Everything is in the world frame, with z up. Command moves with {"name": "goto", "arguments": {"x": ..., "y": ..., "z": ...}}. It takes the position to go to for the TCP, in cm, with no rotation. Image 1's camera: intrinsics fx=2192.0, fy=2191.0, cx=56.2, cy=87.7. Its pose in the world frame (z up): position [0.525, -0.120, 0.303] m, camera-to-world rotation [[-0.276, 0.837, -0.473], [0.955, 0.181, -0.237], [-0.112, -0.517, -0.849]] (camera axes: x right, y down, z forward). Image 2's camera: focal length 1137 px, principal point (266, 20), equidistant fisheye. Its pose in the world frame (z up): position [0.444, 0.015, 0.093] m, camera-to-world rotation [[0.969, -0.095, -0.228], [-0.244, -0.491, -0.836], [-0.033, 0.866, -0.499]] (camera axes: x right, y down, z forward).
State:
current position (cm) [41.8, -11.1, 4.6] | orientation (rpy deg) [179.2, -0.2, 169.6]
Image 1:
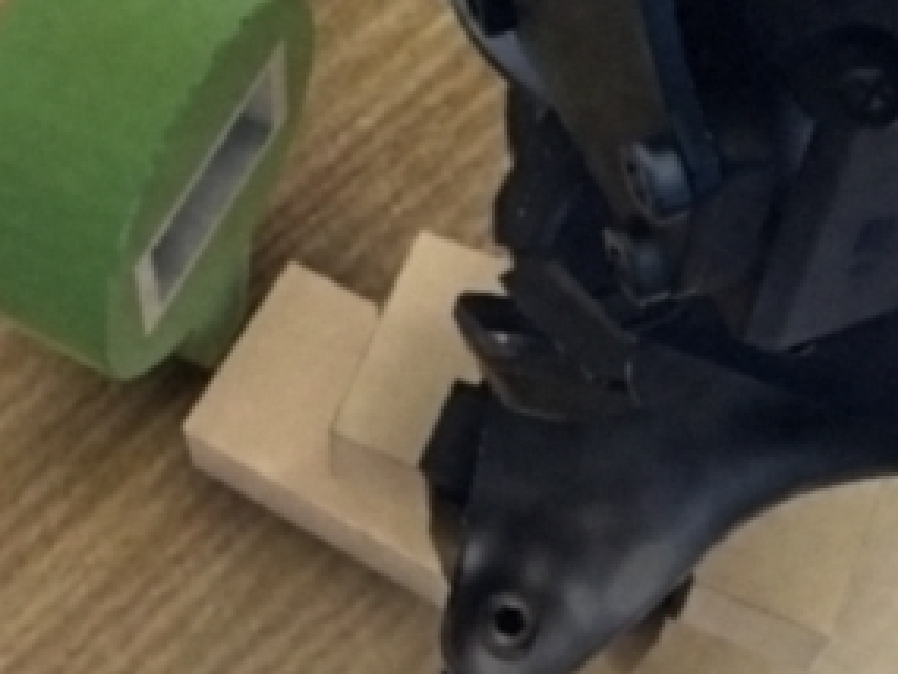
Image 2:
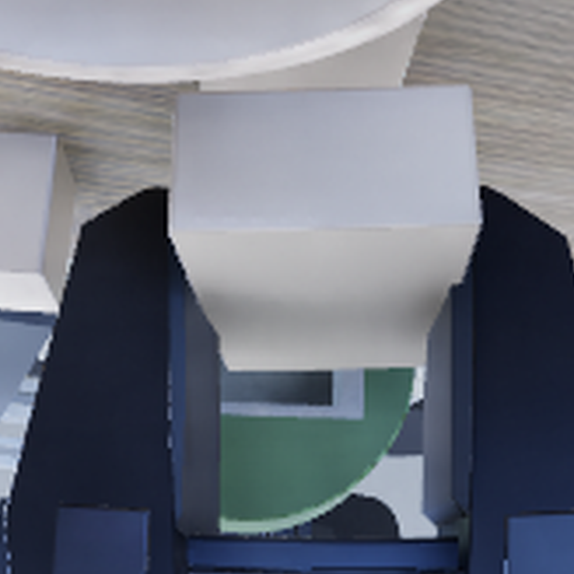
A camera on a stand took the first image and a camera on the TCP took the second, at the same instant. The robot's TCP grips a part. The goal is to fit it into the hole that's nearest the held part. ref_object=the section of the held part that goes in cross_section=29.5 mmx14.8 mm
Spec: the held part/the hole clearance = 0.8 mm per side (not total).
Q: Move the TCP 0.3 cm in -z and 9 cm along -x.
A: {"name": "goto", "arguments": {"x": 32.8, "y": -11.1, "z": 4.3}}
